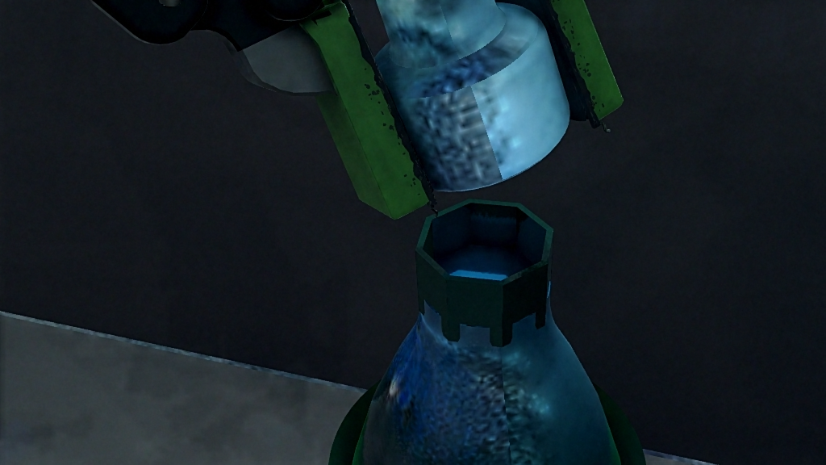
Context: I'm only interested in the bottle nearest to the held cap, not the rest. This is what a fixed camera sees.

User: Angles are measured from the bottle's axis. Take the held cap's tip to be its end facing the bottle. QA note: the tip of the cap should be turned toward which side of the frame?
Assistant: Left

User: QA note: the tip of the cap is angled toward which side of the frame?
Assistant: Right

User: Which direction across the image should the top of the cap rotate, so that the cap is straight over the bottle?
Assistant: Right
